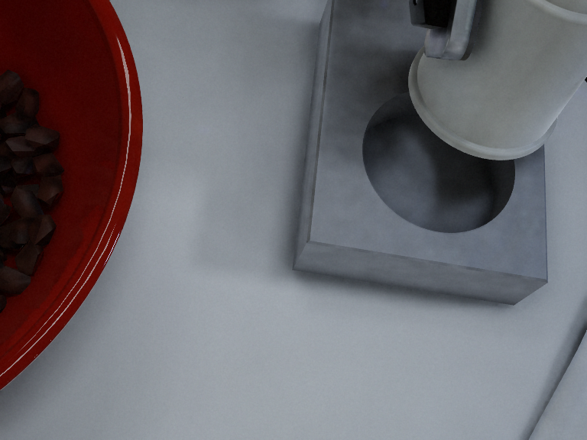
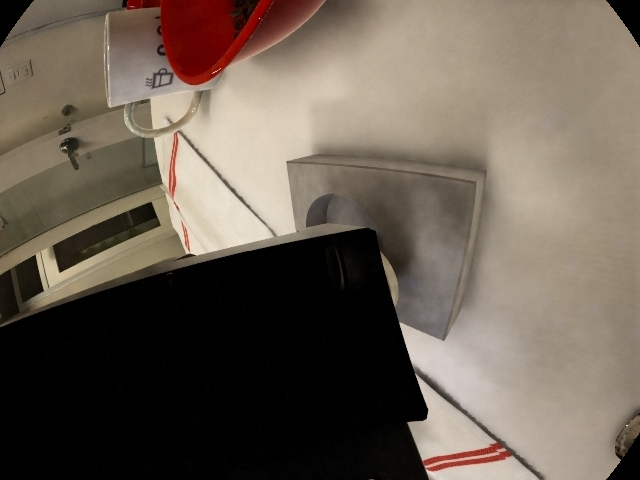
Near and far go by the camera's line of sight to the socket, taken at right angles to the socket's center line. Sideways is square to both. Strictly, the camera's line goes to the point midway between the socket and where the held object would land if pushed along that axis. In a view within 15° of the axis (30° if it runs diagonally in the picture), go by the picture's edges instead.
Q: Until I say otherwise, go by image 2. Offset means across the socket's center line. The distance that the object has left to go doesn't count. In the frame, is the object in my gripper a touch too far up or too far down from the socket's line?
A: down
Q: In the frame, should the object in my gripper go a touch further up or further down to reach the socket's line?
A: up
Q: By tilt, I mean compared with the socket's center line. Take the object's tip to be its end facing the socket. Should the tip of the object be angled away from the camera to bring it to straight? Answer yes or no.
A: no
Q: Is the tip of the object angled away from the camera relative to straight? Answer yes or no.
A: yes
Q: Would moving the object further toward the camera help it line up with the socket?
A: No
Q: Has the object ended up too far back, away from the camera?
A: No
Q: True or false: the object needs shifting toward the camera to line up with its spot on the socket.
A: False
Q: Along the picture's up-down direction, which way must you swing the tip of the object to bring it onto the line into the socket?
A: Downward
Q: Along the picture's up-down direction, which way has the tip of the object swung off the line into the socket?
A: Upward
